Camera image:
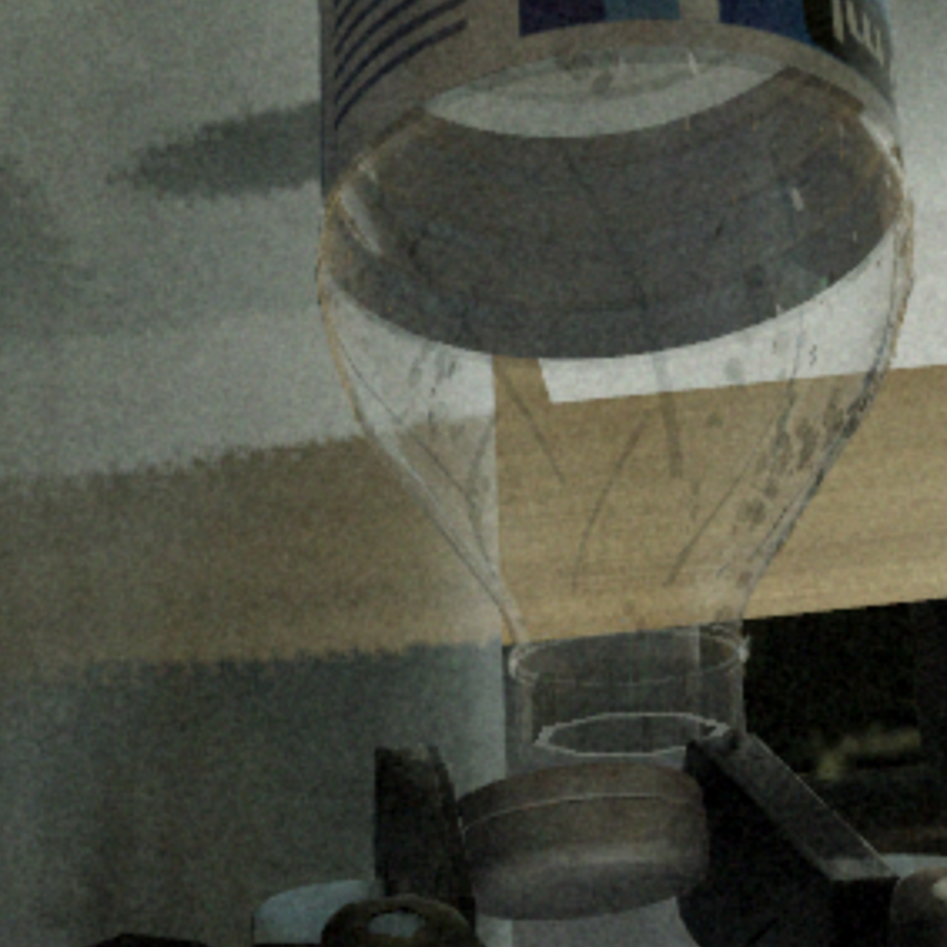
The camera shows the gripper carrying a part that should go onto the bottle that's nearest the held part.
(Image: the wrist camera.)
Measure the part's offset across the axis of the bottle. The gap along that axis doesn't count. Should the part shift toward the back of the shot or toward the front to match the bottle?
Toward the back
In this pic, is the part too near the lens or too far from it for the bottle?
Too near
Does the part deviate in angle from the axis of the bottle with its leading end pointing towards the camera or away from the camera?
away
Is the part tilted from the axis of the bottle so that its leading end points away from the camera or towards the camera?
away
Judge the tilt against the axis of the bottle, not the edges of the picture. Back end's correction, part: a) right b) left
b
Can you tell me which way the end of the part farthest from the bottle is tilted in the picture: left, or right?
Right
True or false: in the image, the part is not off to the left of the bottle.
False
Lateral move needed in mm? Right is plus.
6.5 mm
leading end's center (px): (571, 803)
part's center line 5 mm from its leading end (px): (577, 850)
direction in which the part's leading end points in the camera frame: [-0.08, -0.94, 0.33]
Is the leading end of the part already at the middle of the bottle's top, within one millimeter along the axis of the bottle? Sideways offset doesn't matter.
no
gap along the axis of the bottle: 8.2 mm
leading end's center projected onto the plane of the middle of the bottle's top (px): (567, 726)
